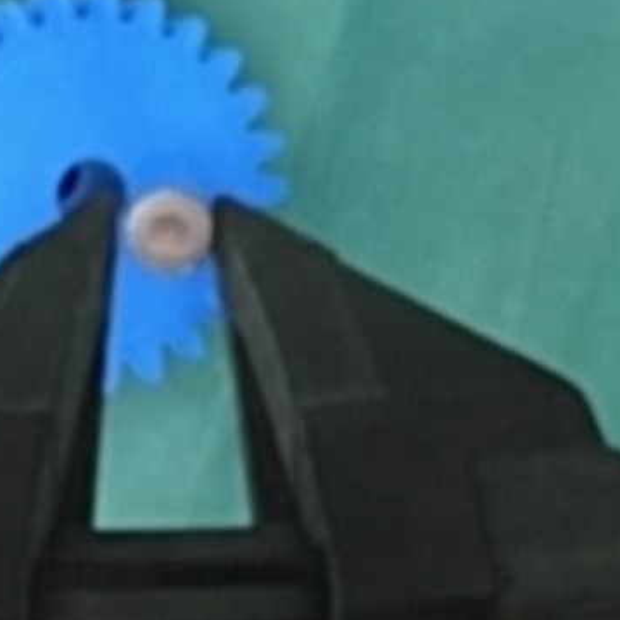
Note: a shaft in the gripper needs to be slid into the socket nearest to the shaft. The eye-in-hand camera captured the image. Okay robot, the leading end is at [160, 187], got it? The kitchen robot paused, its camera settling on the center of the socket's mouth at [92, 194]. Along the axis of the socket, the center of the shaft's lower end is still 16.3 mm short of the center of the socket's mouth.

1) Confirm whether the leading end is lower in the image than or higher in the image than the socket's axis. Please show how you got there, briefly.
Leading end at [160, 187], socket at [92, 194]
Gap along the axis ≈ 16.3 mm
Pushed straight in, it lands at [137, 178]
Its miss has a component of 14.5 px toward the top of the picture
Scale that way ≈ 5.12 px/mm
Offset = 14.5 / 5.12 = 2.8 mm
=> Higher
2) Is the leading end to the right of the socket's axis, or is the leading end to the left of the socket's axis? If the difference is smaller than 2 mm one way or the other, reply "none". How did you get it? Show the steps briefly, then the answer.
Leading end at [160, 187], socket at [92, 194]
Gap along the axis ≈ 16.3 mm
Pushed straight in, it lands at [137, 178]
Its miss has a component of 44.7 px to the right
Scale that way ≈ 5.01 px/mm
Offset = 44.7 / 5.01 = 8.9 mm
=> Right
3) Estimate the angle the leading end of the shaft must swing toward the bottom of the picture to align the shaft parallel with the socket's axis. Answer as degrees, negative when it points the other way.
1
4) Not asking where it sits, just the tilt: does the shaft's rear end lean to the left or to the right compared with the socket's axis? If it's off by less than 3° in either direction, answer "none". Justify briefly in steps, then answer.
Leading end at [160, 187]
50 mm back along its center line: [170, 232]
If it were straight, that would be at [263, 223]
The difference has a component of 89.1 px to the left
At about 7.01 px/mm, that's 89.1 / 7.01 = 12.7 mm
Its rear end leans asin(12.7 / 50) = 15° that way, so its leading end points to the right
=> Left
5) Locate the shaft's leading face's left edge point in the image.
[127, 187]
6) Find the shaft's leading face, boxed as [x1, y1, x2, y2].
[127, 154, 193, 219]
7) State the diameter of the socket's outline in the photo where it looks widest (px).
70
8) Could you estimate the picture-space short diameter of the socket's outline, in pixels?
68
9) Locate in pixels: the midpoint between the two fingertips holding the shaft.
[164, 212]
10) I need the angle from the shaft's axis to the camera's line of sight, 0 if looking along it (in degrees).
7
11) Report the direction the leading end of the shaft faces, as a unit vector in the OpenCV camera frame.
[-0.06, -0.02, 1.00]
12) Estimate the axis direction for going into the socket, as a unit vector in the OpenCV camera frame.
[-0.31, 0.00, 0.95]
